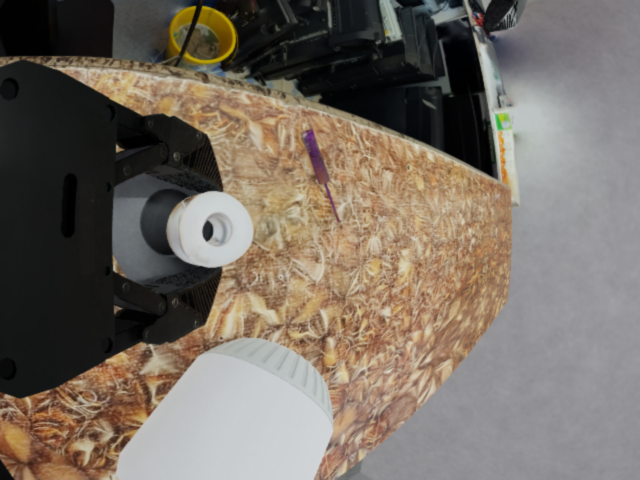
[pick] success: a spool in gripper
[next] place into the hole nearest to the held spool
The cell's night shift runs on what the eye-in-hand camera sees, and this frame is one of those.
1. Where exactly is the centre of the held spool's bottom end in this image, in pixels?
(201, 231)
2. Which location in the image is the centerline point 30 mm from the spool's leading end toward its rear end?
(217, 231)
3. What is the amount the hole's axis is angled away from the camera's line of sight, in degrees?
15 deg
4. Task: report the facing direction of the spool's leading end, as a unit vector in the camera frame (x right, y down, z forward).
[-0.68, -0.03, 0.73]
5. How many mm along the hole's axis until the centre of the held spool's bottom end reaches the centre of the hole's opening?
Unclear from this far: probably 0 to 8 mm. A closer look would help.
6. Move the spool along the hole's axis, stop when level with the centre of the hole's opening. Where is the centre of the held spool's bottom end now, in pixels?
(200, 231)
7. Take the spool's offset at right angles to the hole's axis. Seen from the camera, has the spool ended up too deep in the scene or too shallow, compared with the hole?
Too deep
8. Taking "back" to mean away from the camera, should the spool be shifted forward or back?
forward
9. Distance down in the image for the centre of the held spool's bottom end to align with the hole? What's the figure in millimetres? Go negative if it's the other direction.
-6.5
